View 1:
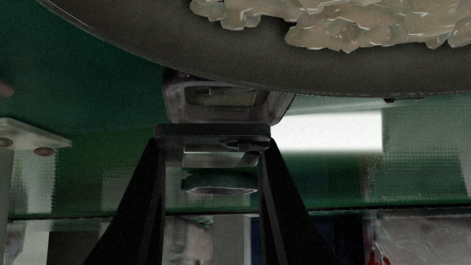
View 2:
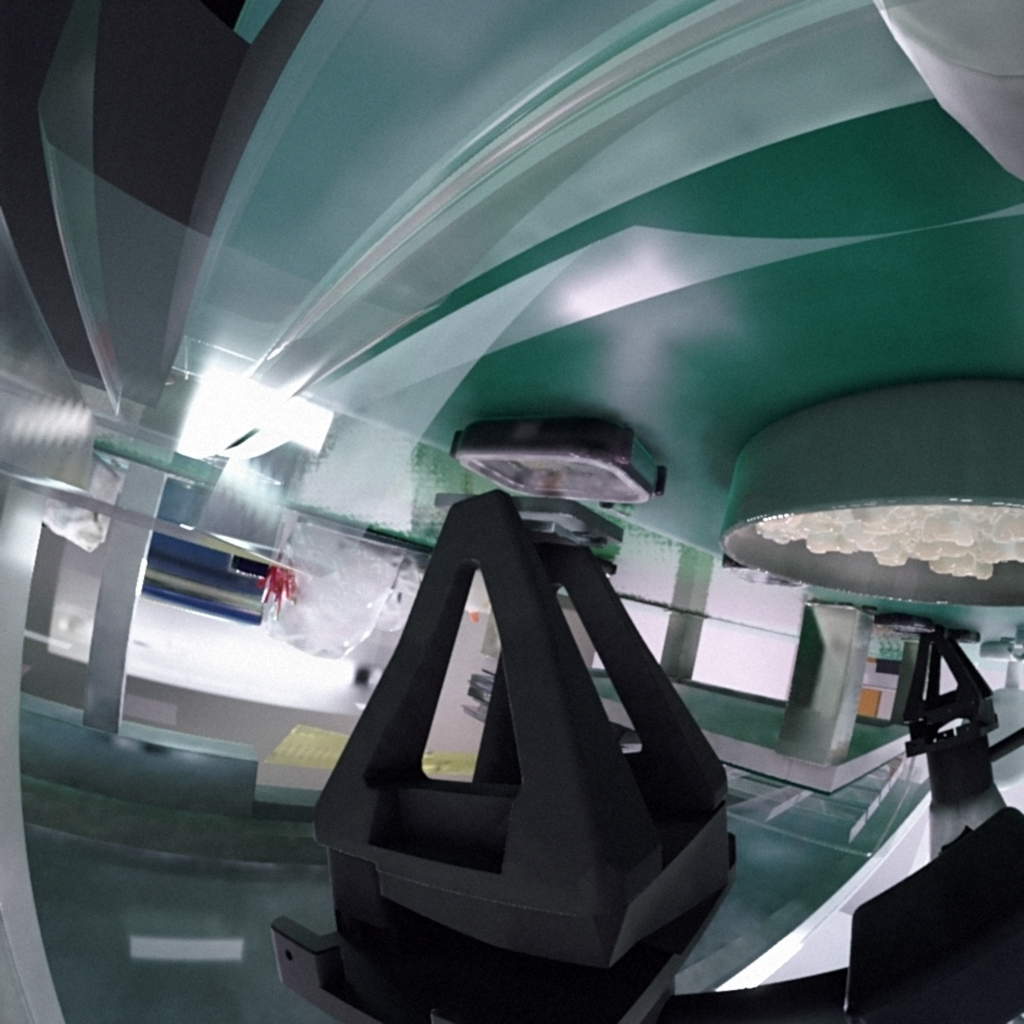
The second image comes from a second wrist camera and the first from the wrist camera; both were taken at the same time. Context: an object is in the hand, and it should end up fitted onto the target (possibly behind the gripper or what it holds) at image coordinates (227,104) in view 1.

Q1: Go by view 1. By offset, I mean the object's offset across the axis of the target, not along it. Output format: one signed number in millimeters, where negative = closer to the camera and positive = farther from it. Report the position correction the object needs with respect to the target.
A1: -1.5

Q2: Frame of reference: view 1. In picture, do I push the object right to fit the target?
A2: Yes

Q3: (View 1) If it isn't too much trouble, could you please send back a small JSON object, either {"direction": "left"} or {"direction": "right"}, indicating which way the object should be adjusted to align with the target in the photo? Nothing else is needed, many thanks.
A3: {"direction": "right"}
